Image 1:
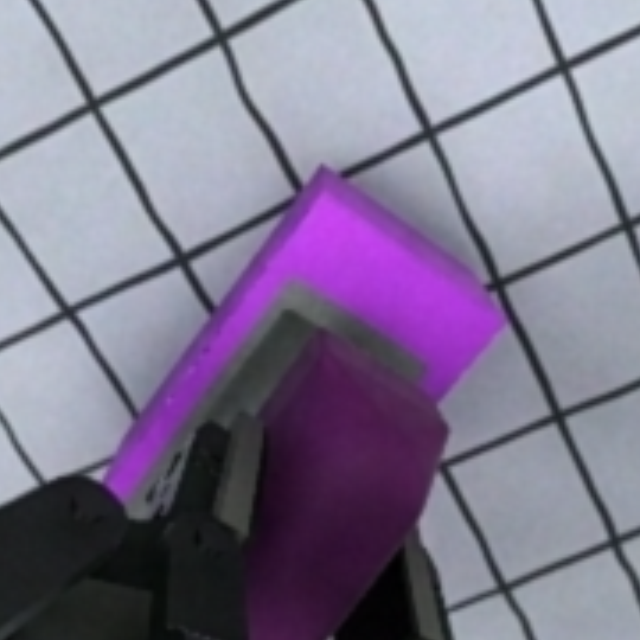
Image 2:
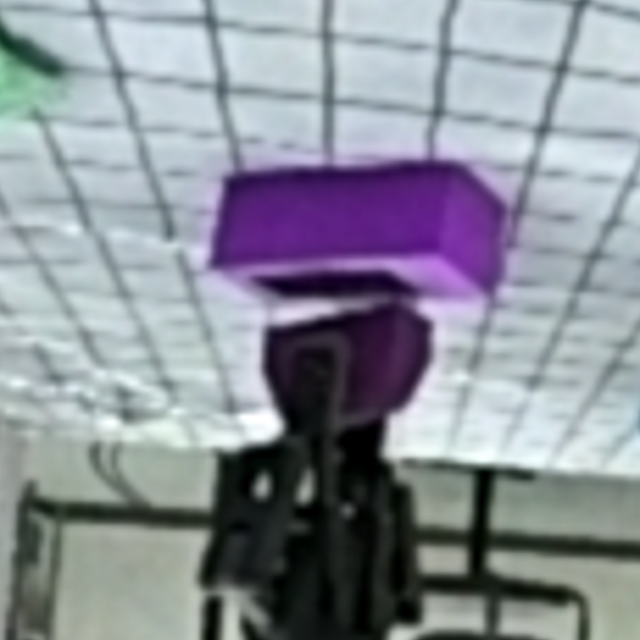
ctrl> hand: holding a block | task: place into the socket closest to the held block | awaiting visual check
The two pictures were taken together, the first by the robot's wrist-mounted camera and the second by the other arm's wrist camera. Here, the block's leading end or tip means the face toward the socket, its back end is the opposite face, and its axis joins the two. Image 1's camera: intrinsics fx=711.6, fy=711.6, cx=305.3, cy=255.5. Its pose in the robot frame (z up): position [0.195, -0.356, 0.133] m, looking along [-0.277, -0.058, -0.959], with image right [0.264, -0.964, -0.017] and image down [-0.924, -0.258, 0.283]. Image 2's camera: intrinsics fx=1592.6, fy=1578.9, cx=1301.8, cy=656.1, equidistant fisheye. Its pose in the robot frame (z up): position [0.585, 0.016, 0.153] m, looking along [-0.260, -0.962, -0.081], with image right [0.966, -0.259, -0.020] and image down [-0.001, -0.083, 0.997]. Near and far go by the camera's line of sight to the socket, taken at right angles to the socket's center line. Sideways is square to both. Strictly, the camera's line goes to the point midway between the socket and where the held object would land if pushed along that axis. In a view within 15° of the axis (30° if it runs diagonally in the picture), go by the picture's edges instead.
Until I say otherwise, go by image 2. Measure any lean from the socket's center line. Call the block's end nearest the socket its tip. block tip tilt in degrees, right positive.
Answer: -6
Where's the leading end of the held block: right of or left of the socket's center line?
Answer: Right
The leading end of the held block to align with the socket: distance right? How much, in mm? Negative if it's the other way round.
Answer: -8.1
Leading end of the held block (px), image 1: (298,469)
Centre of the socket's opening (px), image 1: (267,441)
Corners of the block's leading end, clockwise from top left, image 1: (320,321), (434,395), (278,607), (165,542)
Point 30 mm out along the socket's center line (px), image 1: (256,519)
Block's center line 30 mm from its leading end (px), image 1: (306,547)
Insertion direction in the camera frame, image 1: [0.02, -0.28, 0.96]
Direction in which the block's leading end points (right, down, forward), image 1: [-0.06, -0.18, 0.98]
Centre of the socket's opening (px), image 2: (333,284)
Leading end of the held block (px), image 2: (347,323)
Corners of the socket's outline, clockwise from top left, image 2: (243,275), (386,267), (423,293), (285,299)
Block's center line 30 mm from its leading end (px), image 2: (346,399)
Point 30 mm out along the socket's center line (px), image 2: (322,360)
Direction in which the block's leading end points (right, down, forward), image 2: [-0.11, -0.99, 0.07]
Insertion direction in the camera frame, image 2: [0.02, -1.00, 0.08]
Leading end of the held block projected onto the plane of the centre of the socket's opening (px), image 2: (353,287)
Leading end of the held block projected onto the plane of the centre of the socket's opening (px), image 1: (300,436)
